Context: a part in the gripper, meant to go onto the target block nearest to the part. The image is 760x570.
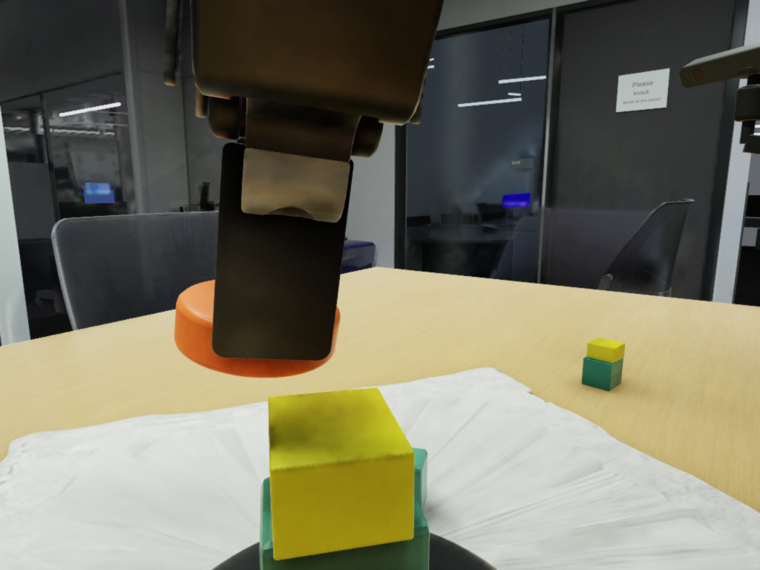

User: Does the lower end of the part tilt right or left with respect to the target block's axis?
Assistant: left
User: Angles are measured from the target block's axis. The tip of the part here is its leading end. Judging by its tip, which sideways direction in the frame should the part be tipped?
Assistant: Right
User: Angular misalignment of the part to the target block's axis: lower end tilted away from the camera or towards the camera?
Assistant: away
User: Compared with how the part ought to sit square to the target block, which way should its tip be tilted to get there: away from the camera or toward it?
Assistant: Toward it
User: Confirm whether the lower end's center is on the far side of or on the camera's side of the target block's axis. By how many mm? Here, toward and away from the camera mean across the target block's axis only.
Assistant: 6 mm to the far side
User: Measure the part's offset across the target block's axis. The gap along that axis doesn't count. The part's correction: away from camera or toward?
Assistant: Toward the camera.
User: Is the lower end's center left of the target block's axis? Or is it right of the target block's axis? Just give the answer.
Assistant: left
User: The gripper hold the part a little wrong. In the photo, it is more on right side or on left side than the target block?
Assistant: Left side
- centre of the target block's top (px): (333, 420)
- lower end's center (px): (257, 344)
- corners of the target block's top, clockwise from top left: (267, 395), (378, 386), (416, 451), (268, 468)
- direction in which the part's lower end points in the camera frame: [-0.16, 0.95, 0.27]
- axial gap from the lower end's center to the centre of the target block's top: 17 mm
